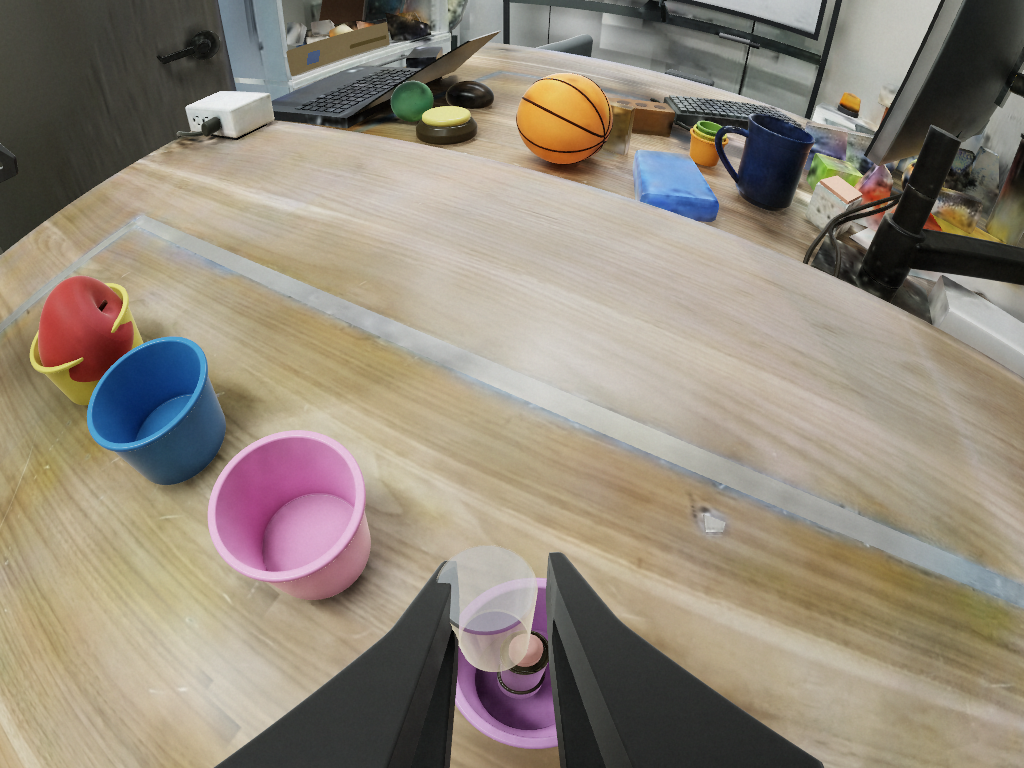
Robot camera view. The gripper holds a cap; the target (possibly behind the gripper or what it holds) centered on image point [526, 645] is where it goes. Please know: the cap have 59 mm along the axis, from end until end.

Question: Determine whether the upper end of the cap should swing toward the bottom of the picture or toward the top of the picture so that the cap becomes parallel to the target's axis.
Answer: up
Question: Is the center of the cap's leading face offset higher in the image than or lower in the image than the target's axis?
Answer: higher
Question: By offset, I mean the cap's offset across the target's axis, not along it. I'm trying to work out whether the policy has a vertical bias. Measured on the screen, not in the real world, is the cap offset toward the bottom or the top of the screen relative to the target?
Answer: Top
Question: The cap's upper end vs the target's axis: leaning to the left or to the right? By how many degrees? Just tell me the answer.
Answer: left, 1 deg
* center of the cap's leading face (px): (494, 641)
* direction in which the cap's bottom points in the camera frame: [-0.02, 0.63, 0.78]
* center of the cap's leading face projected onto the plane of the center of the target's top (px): (494, 642)
